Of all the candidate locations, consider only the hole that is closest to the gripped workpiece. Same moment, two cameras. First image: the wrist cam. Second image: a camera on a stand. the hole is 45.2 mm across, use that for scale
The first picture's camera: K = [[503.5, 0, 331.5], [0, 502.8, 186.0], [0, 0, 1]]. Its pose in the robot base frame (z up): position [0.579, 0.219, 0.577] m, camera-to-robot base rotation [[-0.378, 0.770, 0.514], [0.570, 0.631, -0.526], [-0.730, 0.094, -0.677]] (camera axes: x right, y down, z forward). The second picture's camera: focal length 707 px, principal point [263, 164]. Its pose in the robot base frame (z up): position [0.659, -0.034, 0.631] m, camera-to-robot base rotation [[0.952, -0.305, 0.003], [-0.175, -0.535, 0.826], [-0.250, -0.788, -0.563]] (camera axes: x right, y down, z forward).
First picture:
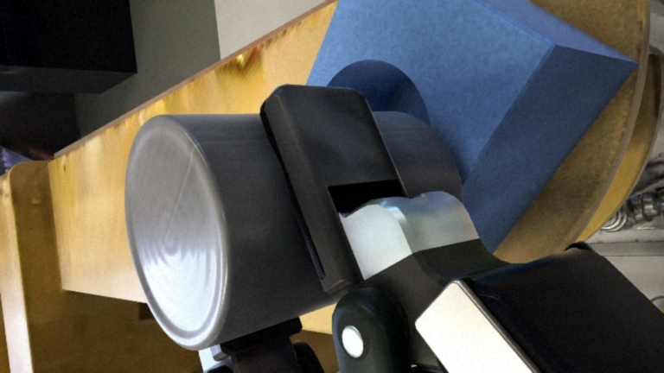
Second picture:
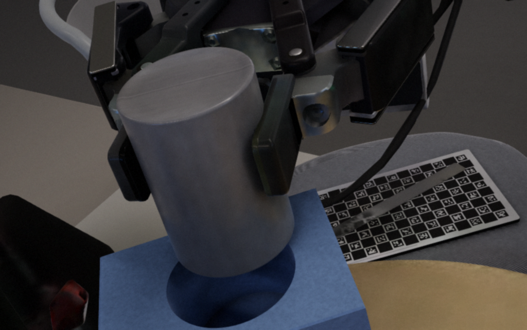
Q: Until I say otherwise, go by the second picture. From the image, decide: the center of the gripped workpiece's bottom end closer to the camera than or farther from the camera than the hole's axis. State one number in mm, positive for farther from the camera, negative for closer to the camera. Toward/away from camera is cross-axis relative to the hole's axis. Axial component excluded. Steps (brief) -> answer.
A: The second picture: leading end at [234, 233], hole at [230, 274]
The first picture: leading end at [393, 194], hole at [365, 140]
Let g be the gap along the axis, d the offset away from the second picture's camera, and s the offset to the right in the second picture
s ≈ 6.3 mm
In the second picture it looks 12.8 mm out along the axis: 0.75 g + 0.66 d - 0.01 s = 12.8
In the first picture it looks -6.8 mm out along the axis: 0.68 g - 0.62 d + 0.38 s = -6.8
Solving: g = 2.1 mm, d = 17.1 mm
So: 17.1

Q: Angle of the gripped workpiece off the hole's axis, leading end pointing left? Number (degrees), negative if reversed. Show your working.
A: Leading end at [234, 233]
50 mm back along its center line: [194, 114]
If it were straight, that would be at [190, 115]
The difference has a component of 3.6 px right
At about 3.23 px/mm, that's 3.6 / 3.23 = 1.1 mm
Its back end leans asin(1.1 / 50) = 1° that way, so its leading end points left
So: 1

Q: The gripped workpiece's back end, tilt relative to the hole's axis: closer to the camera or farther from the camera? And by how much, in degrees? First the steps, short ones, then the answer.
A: Leading end at [234, 233]
50 mm back along its center line: [194, 114]
If it were straight, that would be at [190, 115]
The difference has a component of 0.7 px closer to the camera
At about 1.55 px/mm, that's 0.7 / 1.55 = 0.5 mm
Its back end leans asin(0.5 / 50) = 1° that way, so its leading end points farther from the camera
So: closer, 1°
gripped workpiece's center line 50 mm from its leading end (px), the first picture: [226, 223]
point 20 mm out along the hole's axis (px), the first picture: [311, 143]
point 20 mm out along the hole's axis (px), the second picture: [212, 230]
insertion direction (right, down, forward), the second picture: [0.25, 0.79, 0.56]
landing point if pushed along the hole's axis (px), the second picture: [236, 237]
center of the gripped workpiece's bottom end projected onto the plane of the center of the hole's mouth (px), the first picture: [398, 193]
